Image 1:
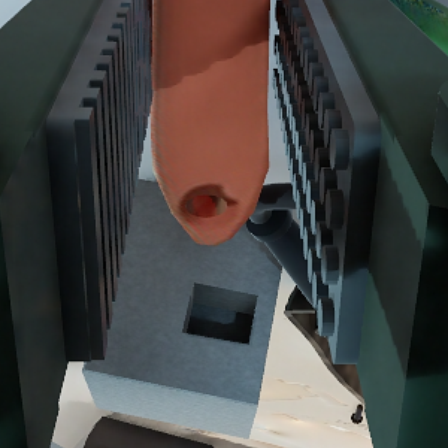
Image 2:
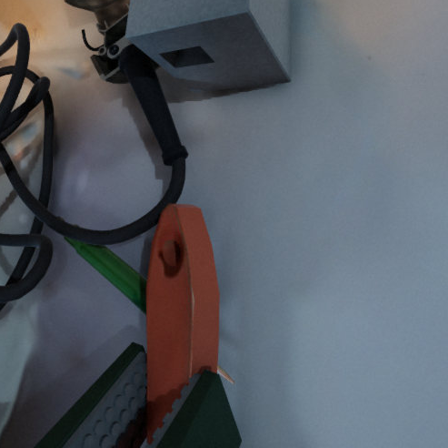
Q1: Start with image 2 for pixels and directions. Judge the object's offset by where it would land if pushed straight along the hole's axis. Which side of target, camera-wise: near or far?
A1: Near.

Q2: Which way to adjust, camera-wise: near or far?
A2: Far.

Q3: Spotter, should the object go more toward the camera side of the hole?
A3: No

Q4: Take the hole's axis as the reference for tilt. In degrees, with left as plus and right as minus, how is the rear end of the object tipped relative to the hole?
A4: -2°

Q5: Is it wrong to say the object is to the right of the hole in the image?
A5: No

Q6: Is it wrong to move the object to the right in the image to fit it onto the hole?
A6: Yes

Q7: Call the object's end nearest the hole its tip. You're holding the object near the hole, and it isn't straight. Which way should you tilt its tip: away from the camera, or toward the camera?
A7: away

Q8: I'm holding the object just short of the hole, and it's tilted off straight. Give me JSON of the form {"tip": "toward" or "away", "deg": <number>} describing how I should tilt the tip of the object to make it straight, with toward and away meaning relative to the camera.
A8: {"tip": "away", "deg": 4}
